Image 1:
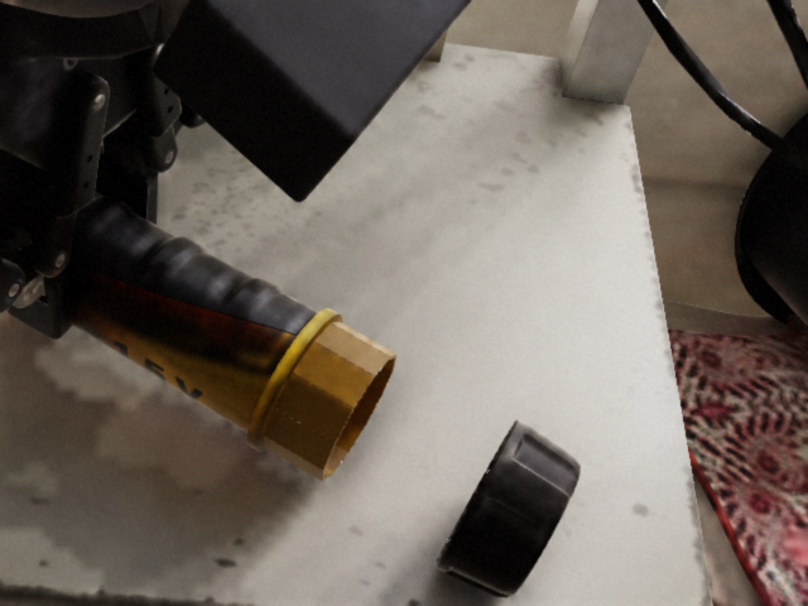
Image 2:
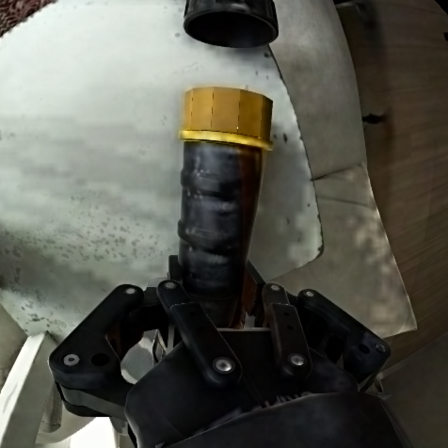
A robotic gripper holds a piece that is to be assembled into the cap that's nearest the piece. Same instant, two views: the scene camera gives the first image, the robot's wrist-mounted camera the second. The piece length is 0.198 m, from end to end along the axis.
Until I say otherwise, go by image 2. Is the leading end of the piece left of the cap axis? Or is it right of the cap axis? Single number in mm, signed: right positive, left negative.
0
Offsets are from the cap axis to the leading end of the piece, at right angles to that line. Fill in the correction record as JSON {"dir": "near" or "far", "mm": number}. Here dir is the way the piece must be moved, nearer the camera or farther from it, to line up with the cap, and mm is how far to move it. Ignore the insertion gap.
{"dir": "far", "mm": 3}
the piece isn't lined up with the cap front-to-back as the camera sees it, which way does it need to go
back, away from the camera
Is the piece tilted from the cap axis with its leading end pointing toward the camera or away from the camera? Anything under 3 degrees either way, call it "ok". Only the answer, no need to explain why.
ok
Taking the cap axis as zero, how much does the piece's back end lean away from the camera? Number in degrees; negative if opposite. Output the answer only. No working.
1
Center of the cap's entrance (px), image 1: (475, 491)
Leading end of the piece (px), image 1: (360, 417)
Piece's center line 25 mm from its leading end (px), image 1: (293, 378)
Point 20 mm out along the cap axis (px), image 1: (420, 459)
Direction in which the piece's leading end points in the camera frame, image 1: [0.86, 0.48, -0.15]
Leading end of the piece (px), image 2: (229, 97)
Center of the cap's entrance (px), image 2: (230, 31)
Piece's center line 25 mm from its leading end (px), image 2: (225, 141)
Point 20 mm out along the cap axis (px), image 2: (230, 61)
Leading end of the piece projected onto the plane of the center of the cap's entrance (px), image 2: (231, 29)
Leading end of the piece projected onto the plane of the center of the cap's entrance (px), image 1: (479, 485)
